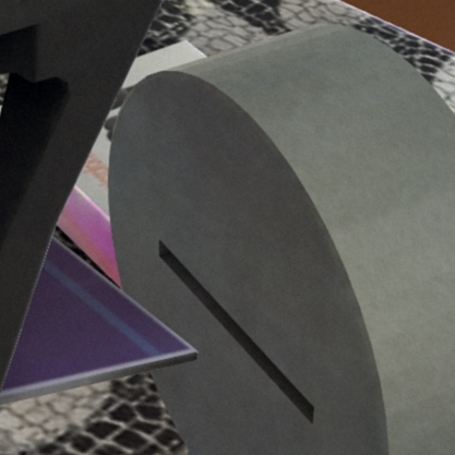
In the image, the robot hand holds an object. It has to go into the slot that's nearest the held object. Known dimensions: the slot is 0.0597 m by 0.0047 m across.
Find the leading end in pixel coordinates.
[112, 287]
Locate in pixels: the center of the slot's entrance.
[232, 327]
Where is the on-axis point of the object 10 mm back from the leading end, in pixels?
[63, 297]
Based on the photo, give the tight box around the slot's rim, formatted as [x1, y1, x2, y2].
[159, 238, 314, 424]
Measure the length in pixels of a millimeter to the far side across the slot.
2.0
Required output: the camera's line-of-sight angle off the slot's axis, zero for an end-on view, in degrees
66°
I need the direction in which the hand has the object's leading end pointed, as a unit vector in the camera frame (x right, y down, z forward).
[0.80, -0.16, 0.57]
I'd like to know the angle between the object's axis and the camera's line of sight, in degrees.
61°
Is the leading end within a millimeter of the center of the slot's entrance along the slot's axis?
no
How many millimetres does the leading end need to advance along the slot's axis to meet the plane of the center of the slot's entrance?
32 mm
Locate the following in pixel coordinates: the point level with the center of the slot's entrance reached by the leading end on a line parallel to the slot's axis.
[264, 232]
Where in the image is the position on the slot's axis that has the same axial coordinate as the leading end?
[90, 382]
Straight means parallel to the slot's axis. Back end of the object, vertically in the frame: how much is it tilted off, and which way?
8°, up
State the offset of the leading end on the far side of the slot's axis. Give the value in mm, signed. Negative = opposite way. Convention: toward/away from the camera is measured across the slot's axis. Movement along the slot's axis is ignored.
-29
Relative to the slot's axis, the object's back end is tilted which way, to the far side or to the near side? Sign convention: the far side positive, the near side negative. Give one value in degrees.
-9
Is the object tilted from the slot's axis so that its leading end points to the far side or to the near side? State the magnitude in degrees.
far side, 9°
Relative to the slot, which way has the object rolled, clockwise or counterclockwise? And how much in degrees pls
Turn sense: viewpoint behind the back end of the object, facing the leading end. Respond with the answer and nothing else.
counterclockwise, 10°
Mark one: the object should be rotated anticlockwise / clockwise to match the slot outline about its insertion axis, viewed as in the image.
clockwise
